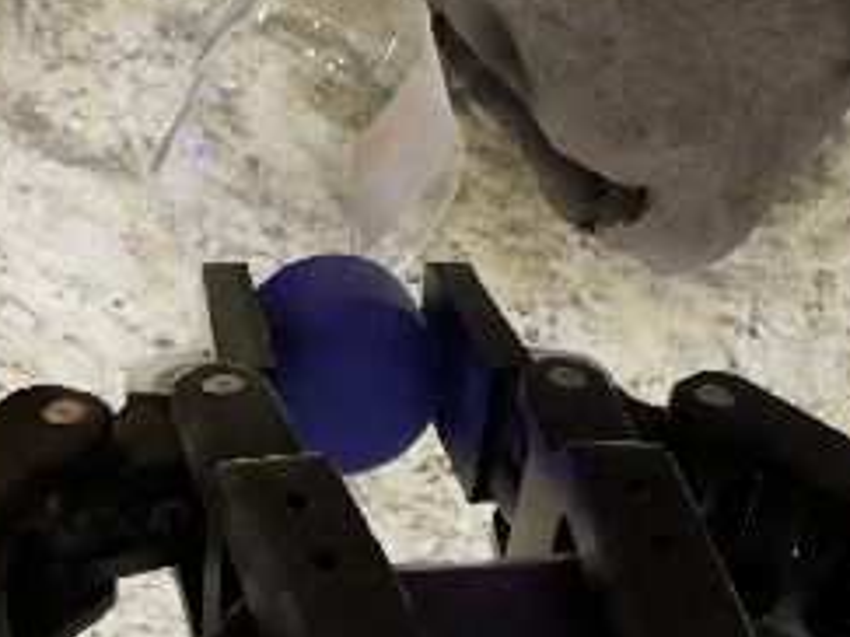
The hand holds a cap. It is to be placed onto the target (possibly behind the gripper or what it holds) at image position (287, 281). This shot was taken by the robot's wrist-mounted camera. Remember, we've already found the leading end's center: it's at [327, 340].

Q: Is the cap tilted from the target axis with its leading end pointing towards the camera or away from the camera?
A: away

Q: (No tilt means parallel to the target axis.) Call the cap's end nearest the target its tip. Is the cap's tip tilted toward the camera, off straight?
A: No.

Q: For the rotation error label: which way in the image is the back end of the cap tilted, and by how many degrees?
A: Right, 12°

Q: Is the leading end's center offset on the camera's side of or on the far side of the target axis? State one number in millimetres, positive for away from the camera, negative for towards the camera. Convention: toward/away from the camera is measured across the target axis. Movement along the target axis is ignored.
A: +3

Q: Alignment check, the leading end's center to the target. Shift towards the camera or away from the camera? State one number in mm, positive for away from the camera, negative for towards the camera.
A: -3
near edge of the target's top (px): [294, 215]
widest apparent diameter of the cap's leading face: 190 px
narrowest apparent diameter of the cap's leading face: 166 px
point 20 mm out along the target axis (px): [277, 341]
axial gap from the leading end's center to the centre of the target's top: 14 mm
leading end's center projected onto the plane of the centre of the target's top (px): [330, 299]
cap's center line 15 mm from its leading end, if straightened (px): [322, 392]
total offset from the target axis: 8 mm
